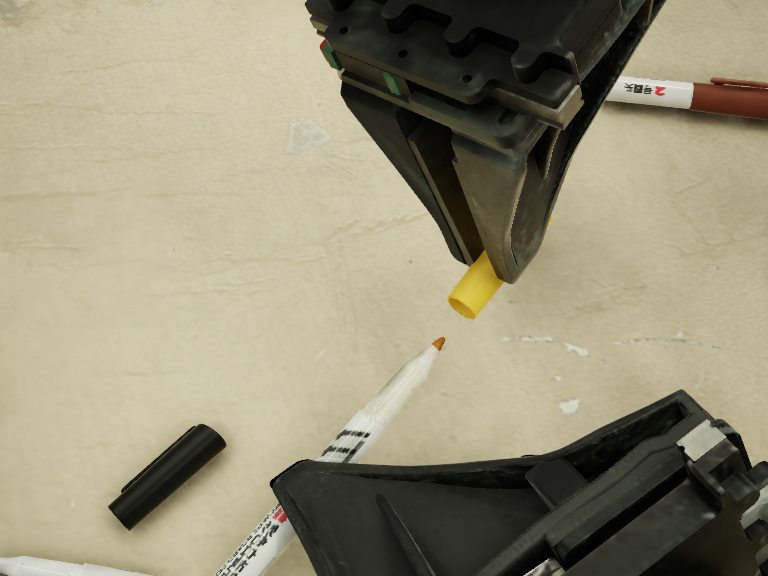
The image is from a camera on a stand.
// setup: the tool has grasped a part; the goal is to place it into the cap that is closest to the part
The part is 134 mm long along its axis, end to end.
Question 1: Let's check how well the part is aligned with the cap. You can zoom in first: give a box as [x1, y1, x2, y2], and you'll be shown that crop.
[380, 280, 520, 420]
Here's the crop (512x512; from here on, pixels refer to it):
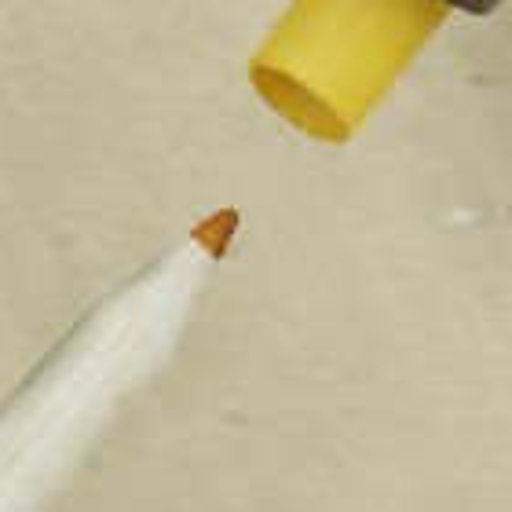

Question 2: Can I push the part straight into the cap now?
Not yet. Tilt the part's rear end 3 degrees right, pivoting on its leading end. Then push it straight in.

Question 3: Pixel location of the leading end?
[235, 210]

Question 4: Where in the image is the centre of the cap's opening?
[296, 103]

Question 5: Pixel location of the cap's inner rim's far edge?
[286, 116]

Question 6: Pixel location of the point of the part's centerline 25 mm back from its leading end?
[40, 435]

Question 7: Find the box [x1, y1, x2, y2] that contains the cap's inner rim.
[251, 66, 342, 139]

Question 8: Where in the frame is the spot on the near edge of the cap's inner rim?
[307, 89]

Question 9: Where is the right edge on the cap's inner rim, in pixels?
[341, 137]

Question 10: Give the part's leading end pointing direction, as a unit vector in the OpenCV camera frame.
[0.65, -0.72, 0.25]

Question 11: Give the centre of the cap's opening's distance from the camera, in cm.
35.0 cm

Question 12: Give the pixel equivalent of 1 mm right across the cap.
12.0

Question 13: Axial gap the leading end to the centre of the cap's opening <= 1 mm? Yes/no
No

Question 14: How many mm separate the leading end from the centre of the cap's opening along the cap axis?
10.3 mm

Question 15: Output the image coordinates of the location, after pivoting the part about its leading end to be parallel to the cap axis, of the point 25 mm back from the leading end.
[55, 445]

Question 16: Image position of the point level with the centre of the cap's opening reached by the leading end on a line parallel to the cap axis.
[307, 116]
